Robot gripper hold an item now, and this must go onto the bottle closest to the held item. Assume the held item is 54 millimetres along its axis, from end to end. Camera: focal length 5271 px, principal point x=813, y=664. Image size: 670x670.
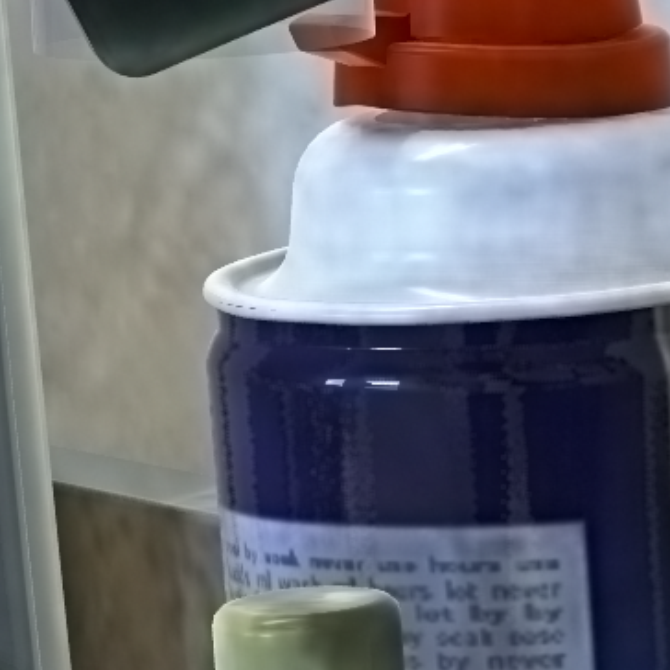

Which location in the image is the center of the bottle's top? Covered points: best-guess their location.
x=305, y=600
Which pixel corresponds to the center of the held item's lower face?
x=204, y=42
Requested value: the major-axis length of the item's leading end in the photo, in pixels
342
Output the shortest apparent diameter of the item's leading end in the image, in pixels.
31
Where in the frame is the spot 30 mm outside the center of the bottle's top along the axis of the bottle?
x=268, y=128
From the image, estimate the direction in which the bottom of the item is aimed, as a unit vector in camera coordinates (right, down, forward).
[0.04, 0.98, 0.21]
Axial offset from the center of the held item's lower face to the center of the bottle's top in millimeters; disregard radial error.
36 mm
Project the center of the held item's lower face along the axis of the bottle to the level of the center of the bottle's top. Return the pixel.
x=250, y=611
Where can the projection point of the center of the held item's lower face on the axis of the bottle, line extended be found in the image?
x=261, y=35
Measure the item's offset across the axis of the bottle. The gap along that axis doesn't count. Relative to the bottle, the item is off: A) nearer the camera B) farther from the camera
A
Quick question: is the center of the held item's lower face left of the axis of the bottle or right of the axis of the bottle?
Left
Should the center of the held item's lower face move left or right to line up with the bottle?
Right
